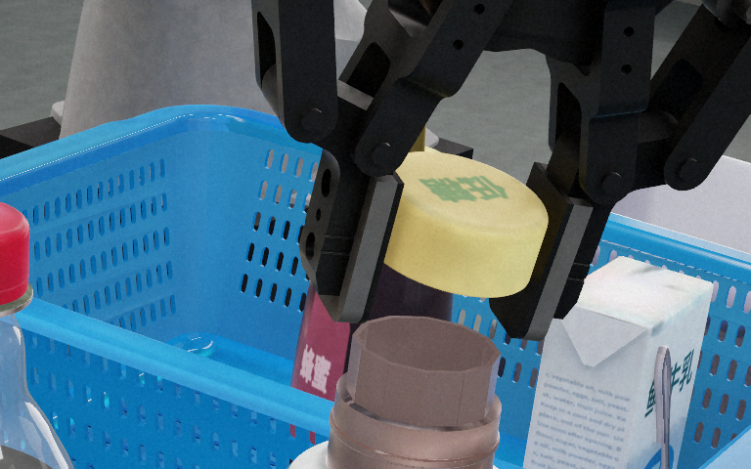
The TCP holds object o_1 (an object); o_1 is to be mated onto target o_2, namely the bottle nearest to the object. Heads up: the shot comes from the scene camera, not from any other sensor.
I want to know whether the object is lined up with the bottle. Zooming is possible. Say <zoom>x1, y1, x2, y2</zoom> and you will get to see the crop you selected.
<zoom>270, 120, 540, 390</zoom>
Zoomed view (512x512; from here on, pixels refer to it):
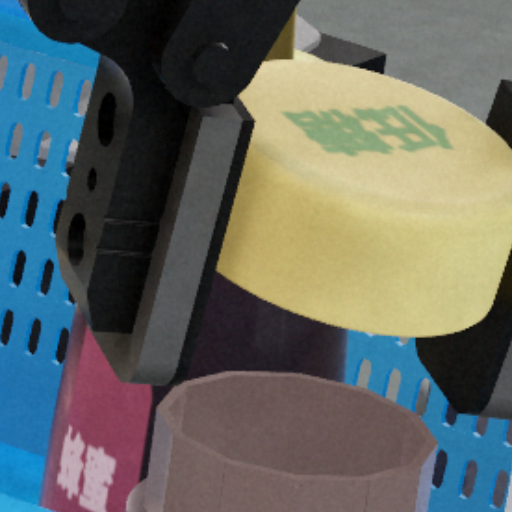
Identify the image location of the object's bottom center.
(333, 253)
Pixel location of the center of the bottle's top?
(297, 424)
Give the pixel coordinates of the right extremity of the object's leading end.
(492, 300)
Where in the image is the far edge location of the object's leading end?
(345, 187)
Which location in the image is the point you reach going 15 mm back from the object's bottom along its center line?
(369, 145)
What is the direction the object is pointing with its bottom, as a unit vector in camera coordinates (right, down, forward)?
[-0.27, 0.87, 0.41]
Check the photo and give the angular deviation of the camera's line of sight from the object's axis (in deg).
66°
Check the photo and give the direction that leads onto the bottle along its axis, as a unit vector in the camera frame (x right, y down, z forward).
[-0.13, 0.93, 0.33]
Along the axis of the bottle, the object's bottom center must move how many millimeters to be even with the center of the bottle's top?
22 mm
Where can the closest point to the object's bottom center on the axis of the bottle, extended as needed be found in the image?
(321, 258)
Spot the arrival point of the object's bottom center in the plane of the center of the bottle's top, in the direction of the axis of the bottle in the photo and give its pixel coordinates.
(309, 418)
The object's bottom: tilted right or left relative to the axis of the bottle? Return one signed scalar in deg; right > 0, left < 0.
-9
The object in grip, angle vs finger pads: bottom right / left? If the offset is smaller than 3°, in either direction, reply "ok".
ok
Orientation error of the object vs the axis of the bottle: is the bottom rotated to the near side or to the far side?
Far side
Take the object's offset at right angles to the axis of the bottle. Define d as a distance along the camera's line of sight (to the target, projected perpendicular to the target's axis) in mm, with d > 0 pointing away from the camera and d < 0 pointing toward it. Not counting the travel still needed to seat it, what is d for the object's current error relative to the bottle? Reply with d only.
3
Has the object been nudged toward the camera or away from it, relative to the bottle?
Away from it
